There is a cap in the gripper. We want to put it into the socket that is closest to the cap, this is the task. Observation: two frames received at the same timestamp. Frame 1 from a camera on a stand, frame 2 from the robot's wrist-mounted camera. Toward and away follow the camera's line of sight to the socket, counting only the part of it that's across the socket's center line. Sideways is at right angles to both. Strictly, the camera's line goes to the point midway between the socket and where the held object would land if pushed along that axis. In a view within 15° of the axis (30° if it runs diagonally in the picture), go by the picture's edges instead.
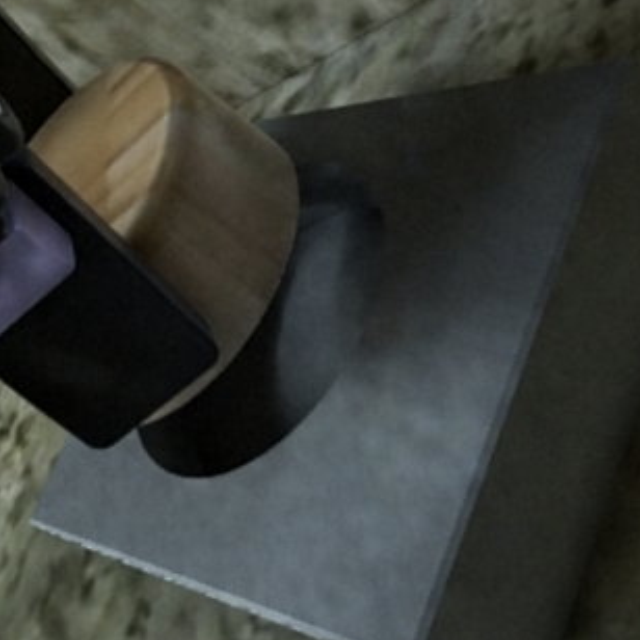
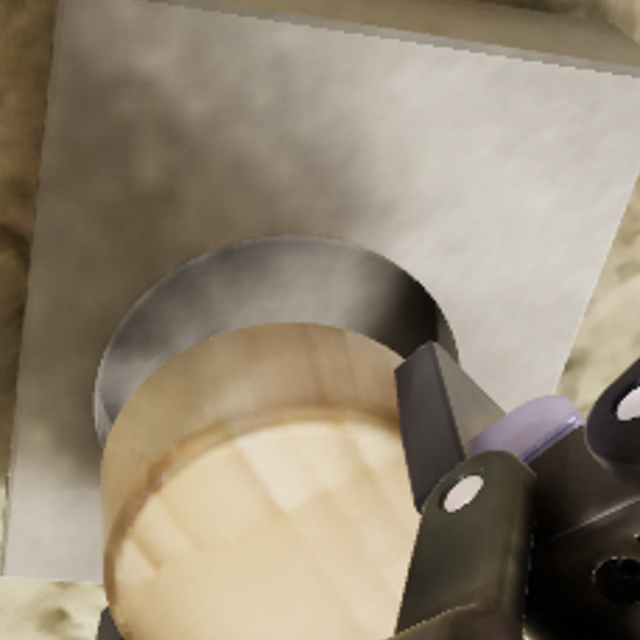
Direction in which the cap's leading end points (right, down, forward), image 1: [0.69, 0.43, 0.59]
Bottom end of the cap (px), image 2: [275, 472]
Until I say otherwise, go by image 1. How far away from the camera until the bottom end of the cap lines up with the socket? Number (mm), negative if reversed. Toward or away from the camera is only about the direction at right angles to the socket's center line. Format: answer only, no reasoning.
-5.3
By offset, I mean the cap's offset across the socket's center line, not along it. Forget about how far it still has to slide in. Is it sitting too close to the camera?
No
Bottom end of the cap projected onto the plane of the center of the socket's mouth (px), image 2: [267, 434]
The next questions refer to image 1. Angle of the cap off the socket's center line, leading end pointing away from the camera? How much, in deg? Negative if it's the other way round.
0
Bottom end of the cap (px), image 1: [182, 279]
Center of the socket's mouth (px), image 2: [278, 404]
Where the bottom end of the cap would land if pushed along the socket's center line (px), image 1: [229, 309]
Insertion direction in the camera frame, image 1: [0.68, 0.42, 0.59]
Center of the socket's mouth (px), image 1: [248, 314]
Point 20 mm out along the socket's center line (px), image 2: [298, 484]
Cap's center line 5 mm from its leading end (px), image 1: [157, 263]
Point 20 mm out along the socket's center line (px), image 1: [148, 250]
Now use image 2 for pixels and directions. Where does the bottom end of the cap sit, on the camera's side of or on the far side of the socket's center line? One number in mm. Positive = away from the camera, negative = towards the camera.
4.7
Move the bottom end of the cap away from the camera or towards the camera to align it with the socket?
Towards
